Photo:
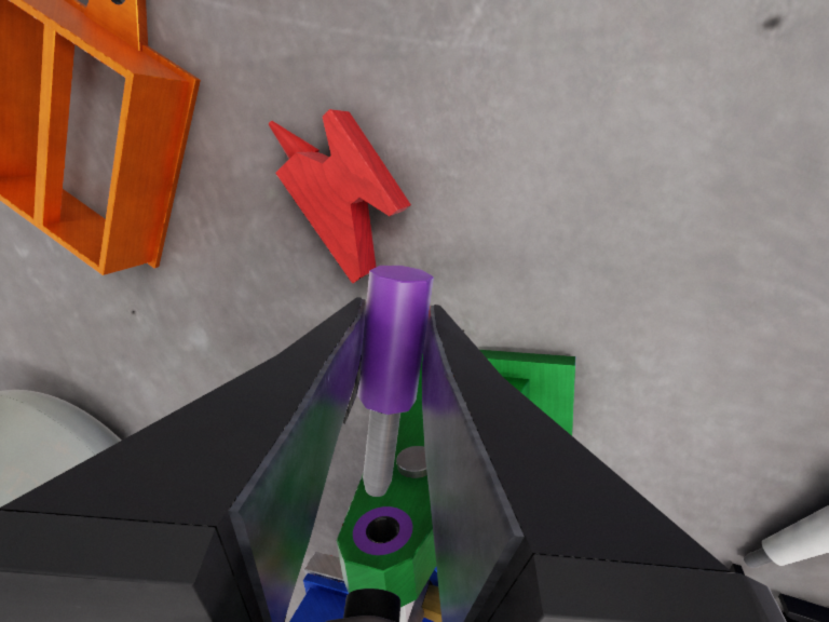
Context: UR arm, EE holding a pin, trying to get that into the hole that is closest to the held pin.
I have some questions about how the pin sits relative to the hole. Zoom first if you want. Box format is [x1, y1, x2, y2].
[260, 400, 480, 620]
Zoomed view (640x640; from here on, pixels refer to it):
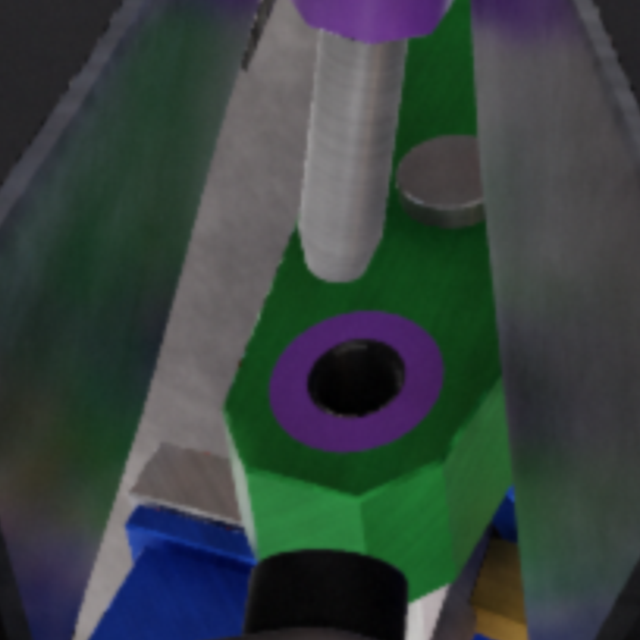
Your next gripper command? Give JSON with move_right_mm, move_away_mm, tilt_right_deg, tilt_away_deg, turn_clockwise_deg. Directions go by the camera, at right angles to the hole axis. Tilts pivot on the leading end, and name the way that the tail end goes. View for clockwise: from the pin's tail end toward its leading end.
{"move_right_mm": 0.2, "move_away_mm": 2.8, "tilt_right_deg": -12, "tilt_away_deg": 3, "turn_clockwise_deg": 0}
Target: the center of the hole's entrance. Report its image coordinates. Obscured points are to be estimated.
(356, 378)
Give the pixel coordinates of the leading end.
(336, 262)
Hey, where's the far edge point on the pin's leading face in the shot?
(333, 238)
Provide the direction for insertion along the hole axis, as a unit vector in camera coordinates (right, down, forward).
[0.09, 0.94, 0.32]
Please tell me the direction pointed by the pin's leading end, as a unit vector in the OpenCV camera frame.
[-0.13, 0.94, 0.32]
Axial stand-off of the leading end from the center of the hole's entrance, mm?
17.0 mm
